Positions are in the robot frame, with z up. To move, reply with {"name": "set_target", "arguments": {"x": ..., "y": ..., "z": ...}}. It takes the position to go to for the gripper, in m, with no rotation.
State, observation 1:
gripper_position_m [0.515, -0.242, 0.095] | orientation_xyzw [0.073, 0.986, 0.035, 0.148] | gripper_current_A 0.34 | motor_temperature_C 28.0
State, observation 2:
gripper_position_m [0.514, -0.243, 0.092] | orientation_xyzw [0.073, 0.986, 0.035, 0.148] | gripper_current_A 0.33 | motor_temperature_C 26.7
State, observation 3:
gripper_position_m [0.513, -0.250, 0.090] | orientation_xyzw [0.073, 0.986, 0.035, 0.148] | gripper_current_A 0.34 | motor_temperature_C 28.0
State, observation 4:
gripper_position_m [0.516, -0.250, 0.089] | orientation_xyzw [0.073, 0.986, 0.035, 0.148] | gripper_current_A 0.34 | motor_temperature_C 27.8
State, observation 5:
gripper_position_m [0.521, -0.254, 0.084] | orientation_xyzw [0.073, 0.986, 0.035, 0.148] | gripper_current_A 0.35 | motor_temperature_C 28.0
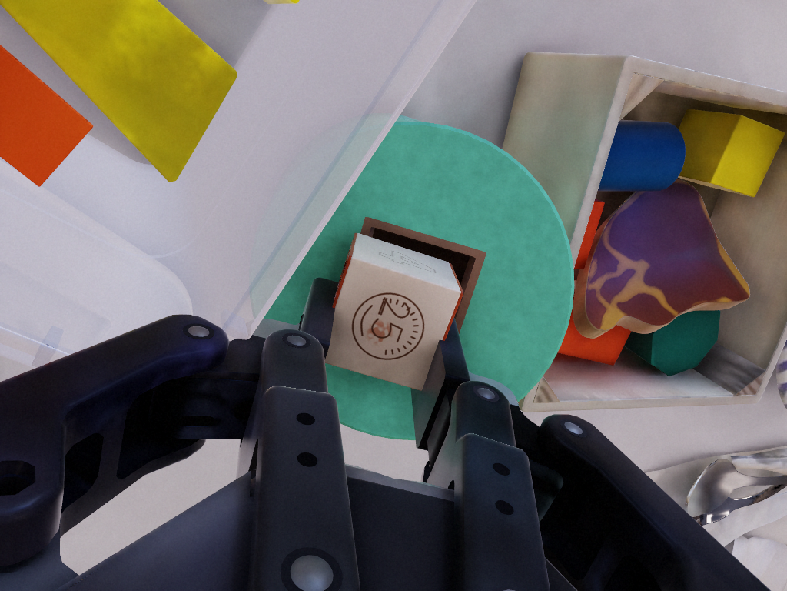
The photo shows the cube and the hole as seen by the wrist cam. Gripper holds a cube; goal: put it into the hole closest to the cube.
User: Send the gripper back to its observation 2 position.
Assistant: {"name": "set_target", "arguments": {"x": 0.514, "y": -0.243, "z": 0.092}}
